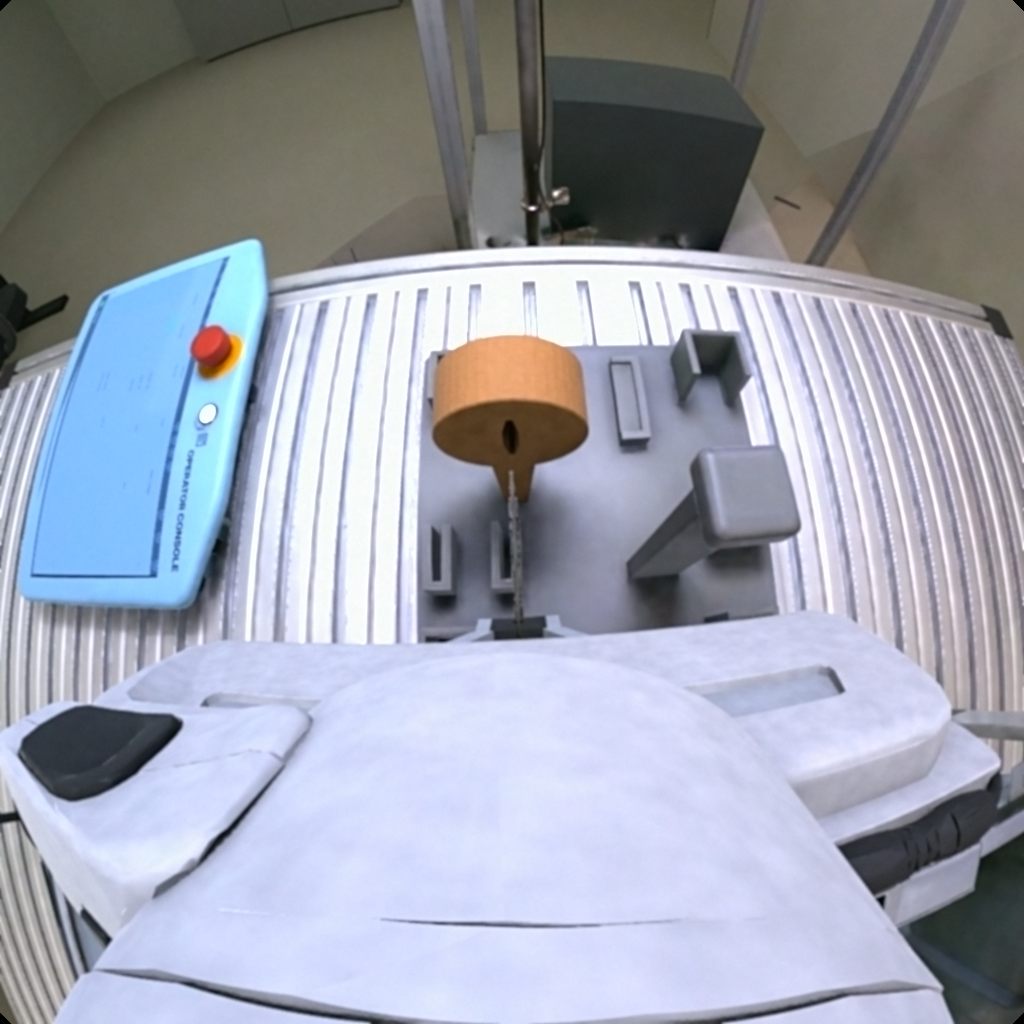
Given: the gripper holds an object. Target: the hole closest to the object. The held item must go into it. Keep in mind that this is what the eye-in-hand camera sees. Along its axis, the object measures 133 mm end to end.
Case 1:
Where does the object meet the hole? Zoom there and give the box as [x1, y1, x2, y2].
[370, 380, 640, 650]
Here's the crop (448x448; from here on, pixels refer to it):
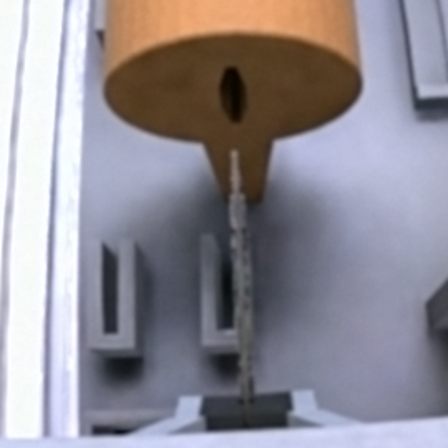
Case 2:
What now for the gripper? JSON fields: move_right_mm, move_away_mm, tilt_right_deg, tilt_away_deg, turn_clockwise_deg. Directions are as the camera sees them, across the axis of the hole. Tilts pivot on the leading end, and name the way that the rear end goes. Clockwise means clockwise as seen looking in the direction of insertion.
{"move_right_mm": -0.2, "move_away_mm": -14.9, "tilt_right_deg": -1, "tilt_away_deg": 0, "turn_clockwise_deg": 0}
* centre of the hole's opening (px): (233, 97)
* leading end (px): (236, 172)
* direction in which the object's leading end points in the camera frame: [-0.05, -0.96, 0.29]
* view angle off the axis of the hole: 65°
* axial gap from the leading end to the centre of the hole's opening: 14.1 mm
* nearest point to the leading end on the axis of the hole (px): (235, 150)
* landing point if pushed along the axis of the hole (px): (234, 121)
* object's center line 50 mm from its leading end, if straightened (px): (243, 368)
